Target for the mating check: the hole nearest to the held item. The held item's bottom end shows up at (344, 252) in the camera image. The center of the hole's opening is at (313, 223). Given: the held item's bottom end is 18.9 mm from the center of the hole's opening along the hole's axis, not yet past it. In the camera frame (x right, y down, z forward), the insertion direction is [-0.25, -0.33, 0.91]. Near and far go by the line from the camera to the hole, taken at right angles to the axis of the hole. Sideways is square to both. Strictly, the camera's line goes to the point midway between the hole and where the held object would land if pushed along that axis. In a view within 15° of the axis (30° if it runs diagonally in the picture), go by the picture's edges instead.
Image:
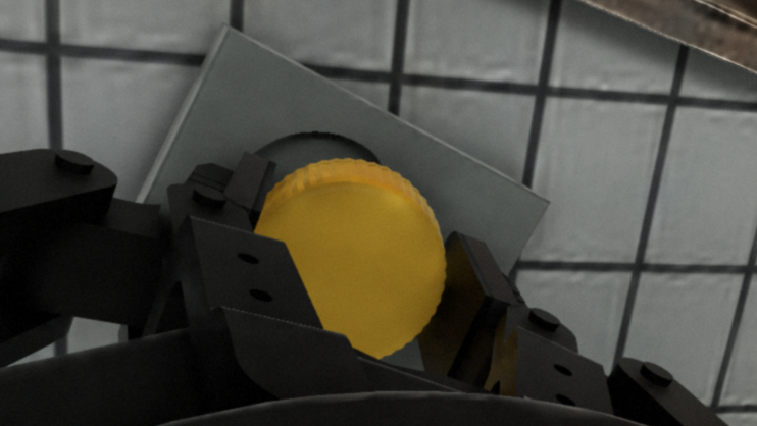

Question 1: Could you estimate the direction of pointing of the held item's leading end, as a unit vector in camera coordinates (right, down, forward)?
[-0.07, -0.34, 0.94]
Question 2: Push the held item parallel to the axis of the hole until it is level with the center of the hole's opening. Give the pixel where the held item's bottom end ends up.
(327, 224)
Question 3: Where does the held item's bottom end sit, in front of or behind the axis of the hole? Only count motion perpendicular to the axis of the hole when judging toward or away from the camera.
behind
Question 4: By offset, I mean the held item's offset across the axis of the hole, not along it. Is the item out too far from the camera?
Yes
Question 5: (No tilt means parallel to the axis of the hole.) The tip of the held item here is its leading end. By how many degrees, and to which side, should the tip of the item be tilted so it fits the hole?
9° to the left
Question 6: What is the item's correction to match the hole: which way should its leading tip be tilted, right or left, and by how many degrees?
Left, 9 degrees
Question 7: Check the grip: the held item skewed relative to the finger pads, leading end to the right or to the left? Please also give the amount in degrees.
0 deg
